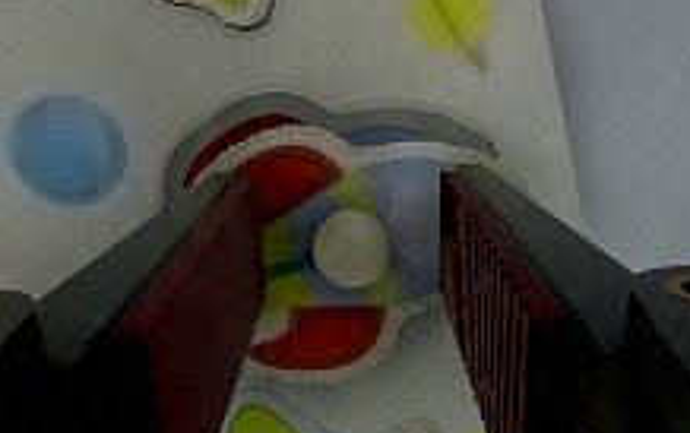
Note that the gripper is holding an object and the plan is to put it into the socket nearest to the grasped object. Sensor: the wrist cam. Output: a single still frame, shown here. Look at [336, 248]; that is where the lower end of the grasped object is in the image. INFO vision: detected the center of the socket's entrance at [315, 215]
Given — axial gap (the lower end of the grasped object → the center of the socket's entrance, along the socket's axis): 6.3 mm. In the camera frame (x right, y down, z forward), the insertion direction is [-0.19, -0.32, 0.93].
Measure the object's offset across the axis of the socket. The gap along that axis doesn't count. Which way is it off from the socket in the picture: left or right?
Right
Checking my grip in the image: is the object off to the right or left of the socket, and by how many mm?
Right, 2.9 mm
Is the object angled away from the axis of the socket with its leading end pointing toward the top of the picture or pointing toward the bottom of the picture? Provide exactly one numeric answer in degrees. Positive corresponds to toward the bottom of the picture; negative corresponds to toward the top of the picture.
7
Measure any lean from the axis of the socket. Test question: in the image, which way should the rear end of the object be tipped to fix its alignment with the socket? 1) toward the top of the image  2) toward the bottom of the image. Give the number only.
2
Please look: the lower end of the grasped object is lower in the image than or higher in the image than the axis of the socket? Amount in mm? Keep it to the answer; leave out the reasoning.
lower, 5.2 mm
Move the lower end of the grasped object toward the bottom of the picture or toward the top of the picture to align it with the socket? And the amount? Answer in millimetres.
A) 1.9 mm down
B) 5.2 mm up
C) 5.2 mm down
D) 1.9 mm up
B
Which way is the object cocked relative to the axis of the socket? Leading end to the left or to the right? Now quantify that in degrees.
right, 9°
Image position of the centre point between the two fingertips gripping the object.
[350, 236]
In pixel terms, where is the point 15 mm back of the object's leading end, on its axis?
[333, 259]
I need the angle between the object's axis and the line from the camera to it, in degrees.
7°
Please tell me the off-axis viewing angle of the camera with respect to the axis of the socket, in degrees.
12°
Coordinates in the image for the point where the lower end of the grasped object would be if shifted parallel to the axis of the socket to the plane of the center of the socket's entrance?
[331, 241]
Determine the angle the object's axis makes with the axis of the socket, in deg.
11°
